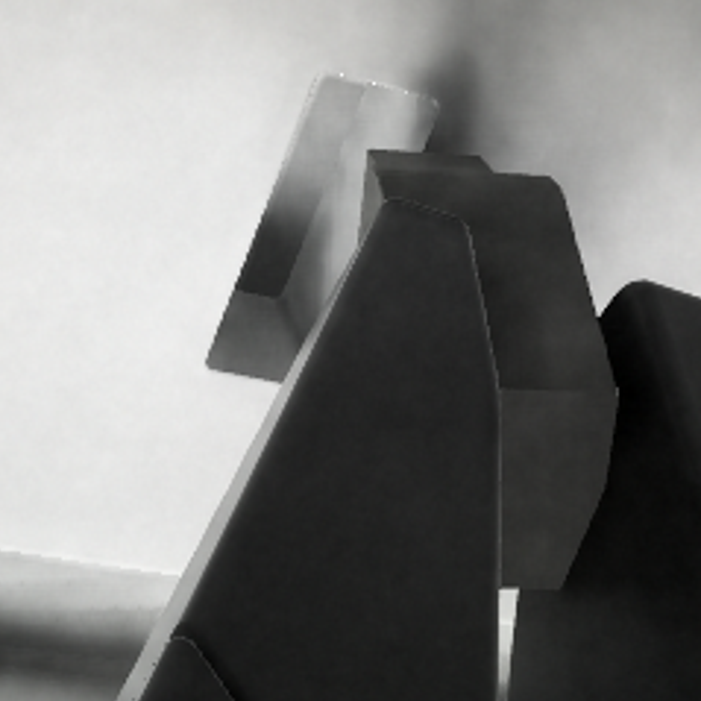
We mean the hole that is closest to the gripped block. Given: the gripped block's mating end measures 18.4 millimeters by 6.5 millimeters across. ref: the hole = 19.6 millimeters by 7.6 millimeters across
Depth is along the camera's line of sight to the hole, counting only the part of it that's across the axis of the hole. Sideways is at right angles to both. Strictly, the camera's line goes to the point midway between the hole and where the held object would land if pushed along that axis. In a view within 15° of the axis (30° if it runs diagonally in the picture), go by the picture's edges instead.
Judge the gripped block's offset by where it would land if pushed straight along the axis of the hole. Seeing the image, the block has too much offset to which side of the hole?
The right

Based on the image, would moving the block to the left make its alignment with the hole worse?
No

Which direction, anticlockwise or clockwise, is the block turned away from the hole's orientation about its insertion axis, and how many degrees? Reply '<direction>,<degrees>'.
anticlockwise,13.5

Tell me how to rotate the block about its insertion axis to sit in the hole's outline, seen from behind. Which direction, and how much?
Clockwise, 13.5 degrees

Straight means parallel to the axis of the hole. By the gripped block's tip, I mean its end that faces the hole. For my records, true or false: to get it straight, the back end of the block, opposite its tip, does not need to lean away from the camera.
False

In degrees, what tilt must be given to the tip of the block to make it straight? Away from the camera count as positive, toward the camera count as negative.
-14.2°

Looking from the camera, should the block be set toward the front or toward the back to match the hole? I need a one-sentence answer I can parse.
It should be set toward the front.
